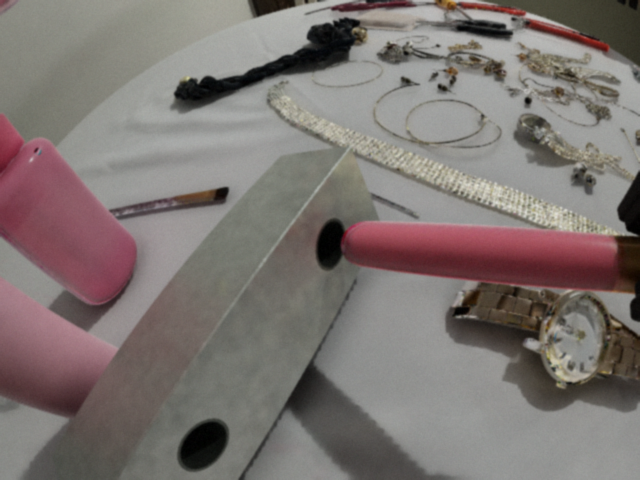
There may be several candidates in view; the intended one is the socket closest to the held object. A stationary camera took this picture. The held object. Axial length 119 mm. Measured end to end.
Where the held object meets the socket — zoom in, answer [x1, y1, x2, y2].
[290, 150, 520, 380]
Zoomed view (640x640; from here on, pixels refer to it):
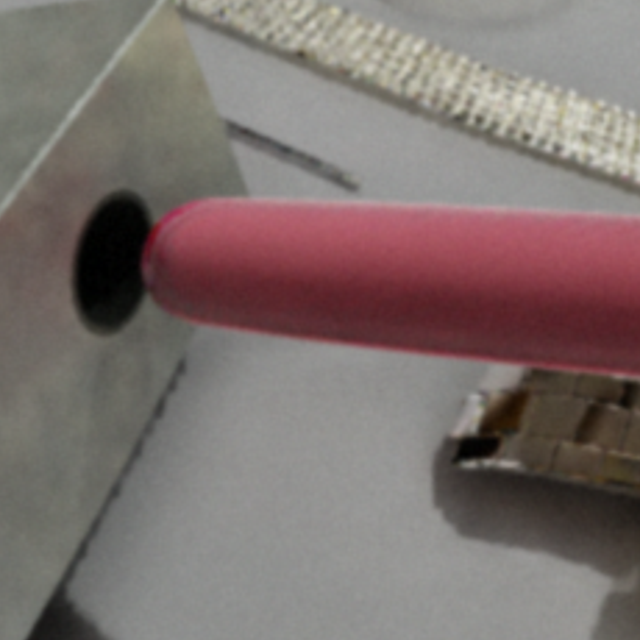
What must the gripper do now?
Move the held object 0.9 mm down in the image and 2.3 mm towards the camera. Then push it straight in.
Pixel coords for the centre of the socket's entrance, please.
(116, 262)
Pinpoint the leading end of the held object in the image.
(151, 256)
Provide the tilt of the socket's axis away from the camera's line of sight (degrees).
55°
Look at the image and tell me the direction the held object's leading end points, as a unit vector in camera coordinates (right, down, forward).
[-0.77, -0.06, 0.63]
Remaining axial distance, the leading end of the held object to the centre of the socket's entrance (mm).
2.7 mm
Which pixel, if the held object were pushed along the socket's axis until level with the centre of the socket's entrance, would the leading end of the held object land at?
(129, 254)
